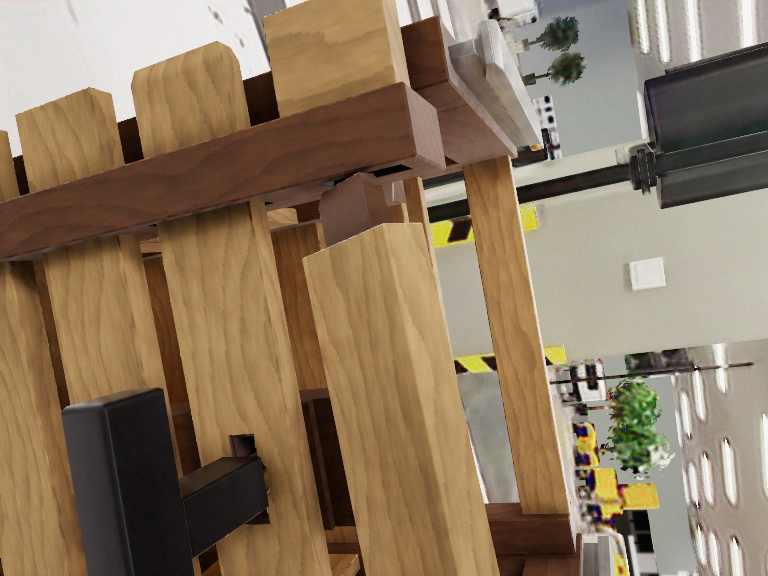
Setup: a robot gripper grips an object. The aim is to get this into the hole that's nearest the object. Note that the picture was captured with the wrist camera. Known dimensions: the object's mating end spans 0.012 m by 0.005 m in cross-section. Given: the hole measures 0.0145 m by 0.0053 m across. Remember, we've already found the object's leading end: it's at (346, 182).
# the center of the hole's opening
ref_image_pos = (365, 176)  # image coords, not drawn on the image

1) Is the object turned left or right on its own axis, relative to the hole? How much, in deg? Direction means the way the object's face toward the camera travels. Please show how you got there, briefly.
Across its leading end, its midline runs from (336, 182) to (356, 183)
Matched to the hole, that would run from (341, 180) to (351, 185)
So it's rolled about 26° left
So: 26 degrees left
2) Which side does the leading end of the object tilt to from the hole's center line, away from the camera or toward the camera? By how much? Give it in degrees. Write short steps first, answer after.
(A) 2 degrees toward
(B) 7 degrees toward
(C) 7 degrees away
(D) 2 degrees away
If it were straight, the object would be seen about 81° from end-on
It's seen about 74° from end-on
Its rear end leans 81 - 74 = 7° toward the camera, so its leading end points away from the camera
So: C
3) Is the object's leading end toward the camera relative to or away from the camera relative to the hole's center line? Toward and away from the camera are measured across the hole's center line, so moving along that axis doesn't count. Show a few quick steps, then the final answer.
Leading end at (346, 182), hole at (365, 176)
Gap along the axis ≈ 1.0 mm
Pushed straight in, it lands at (345, 176)
Its miss has a component of 3.5 px toward the camera
Scale that way ≈ 1.01 px/mm
Offset = 3.5 / 1.01 = 3.5 mm
So: Toward
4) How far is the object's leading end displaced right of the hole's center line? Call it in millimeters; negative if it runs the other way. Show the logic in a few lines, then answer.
Leading end at (346, 182), hole at (365, 176)
Gap along the axis ≈ 1.0 mm
Pushed straight in, it lands at (345, 176)
Its miss has a component of 19.2 px left
Scale that way ≈ 5.8 px/mm
Offset = 19.2 / 5.8 = 3.3 mm
So: -3.3
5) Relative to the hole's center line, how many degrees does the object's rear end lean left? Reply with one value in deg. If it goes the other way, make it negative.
-2
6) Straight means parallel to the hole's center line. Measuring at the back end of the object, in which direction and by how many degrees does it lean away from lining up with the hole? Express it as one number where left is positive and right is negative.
-2°
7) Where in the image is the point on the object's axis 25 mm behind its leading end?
(377, 327)
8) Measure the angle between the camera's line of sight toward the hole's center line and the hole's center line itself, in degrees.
80
